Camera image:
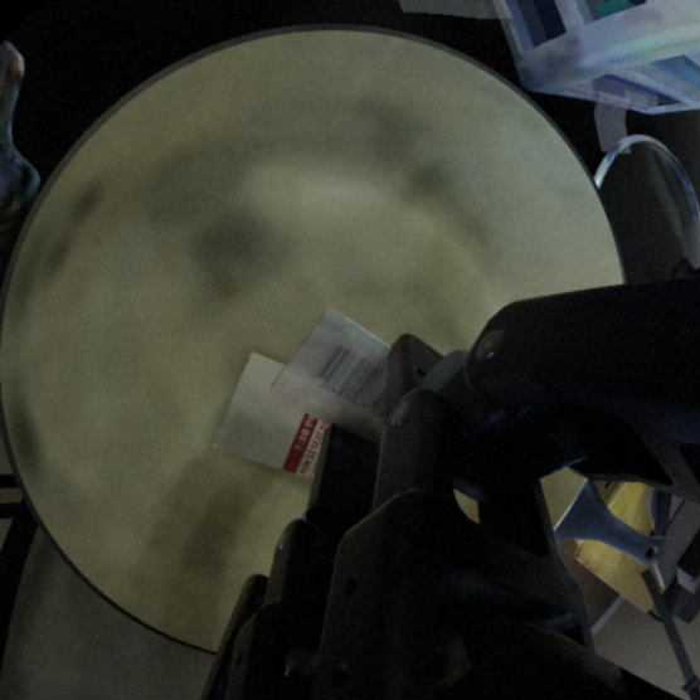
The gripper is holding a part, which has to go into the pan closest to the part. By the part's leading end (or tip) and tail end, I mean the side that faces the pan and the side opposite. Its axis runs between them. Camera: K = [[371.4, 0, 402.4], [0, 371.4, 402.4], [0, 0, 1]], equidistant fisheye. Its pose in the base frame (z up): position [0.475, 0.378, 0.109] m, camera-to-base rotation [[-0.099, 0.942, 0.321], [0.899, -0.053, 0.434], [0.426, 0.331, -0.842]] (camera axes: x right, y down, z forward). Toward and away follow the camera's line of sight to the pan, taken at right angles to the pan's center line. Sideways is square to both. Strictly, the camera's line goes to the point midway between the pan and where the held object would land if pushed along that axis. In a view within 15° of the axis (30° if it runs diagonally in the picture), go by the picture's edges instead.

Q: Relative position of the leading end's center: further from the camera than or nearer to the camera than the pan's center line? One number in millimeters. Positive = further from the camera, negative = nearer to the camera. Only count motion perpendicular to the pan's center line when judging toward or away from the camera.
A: -12.3

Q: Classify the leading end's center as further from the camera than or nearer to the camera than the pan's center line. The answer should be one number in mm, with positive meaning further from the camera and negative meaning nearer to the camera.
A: -12.3

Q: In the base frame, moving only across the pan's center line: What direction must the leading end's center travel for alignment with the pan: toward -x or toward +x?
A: +x

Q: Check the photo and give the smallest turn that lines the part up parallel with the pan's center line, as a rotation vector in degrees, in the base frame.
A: [-17, -17, 0]

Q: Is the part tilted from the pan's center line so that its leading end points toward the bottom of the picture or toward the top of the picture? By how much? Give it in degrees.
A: Up, 24 deg

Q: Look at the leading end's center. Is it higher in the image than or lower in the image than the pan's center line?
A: Higher

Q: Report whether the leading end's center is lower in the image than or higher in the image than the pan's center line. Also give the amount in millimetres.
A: Higher, 4.8 mm

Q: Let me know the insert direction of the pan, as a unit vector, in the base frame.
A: [0.00, 0.00, -1.00]

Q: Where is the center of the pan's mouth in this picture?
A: [398, 424]

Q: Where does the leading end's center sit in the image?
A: [402, 408]

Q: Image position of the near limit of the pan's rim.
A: [82, 146]

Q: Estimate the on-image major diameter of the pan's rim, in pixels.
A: 648 px

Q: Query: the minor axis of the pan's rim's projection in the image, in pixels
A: 602 px

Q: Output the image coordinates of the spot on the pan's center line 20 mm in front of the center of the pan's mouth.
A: [425, 450]

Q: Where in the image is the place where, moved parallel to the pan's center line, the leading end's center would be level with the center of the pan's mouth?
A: [383, 393]

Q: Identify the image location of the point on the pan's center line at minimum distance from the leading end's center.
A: [417, 442]
